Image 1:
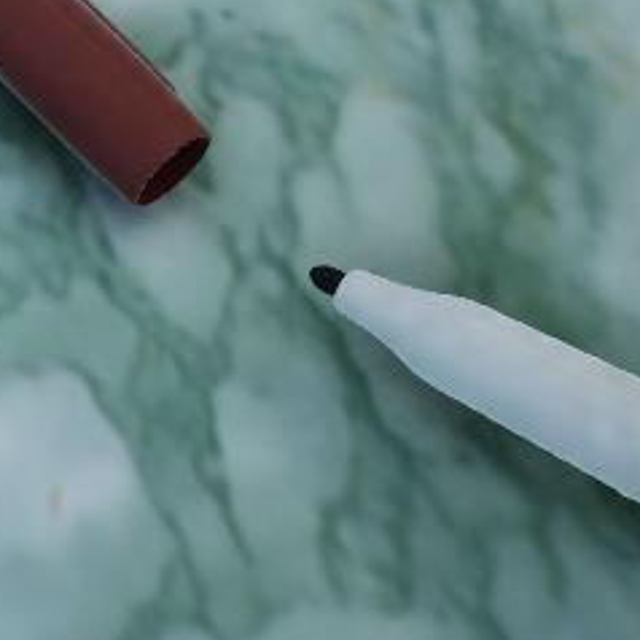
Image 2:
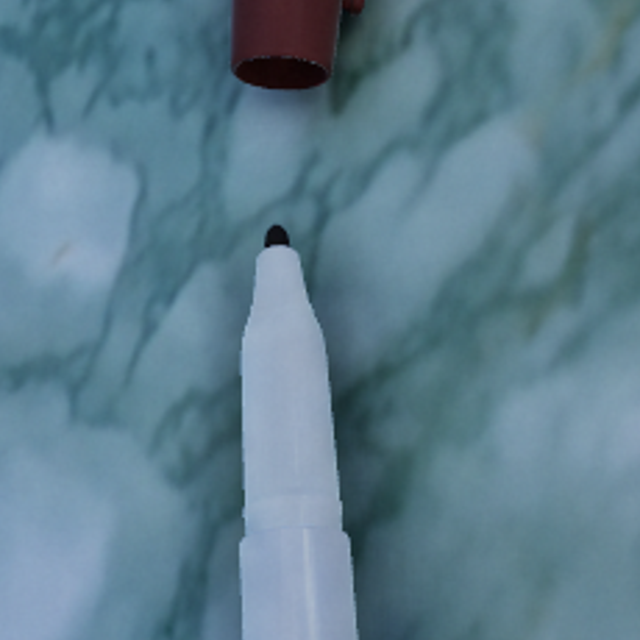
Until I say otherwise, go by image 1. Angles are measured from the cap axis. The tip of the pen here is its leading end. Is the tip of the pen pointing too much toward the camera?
No
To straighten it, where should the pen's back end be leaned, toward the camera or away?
It should be leaned away from the camera.
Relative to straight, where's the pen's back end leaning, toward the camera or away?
It's leaning toward the camera.
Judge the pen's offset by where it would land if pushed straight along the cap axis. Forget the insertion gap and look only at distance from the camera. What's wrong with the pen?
Too close to the camera.
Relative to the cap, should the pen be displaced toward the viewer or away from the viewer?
Away from the viewer
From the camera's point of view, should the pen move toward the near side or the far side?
Toward the far side.
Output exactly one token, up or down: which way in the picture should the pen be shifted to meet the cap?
down
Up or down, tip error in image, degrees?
Down 17°
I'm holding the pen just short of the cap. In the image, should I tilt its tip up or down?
Up
